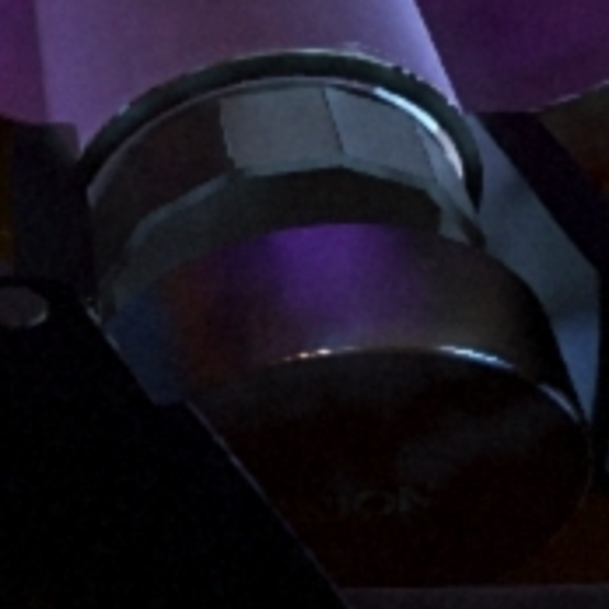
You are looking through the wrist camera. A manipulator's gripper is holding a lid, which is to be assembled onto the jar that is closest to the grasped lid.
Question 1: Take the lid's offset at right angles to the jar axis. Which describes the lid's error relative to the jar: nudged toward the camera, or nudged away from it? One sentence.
It's nudged away from the camera.
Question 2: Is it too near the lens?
No
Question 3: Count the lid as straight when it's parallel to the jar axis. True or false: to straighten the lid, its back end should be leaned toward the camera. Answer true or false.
true
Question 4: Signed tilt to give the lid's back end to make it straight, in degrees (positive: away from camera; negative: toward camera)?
-2°
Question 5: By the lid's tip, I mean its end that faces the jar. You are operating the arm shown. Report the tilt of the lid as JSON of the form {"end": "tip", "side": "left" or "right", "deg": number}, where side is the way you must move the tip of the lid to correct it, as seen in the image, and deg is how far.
{"end": "tip", "side": "left", "deg": 2}
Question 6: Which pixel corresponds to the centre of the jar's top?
(293, 296)
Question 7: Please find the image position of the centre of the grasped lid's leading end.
(313, 379)
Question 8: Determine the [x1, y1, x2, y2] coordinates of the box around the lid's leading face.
[79, 223, 550, 508]
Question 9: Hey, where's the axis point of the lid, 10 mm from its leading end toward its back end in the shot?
(335, 476)
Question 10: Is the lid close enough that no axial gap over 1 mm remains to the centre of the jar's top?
no
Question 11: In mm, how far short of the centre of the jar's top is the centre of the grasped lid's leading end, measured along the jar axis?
7.8 mm
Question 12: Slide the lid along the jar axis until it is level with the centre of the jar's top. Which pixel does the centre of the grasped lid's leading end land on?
(295, 311)
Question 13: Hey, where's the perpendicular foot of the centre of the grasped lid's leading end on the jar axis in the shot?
(310, 363)
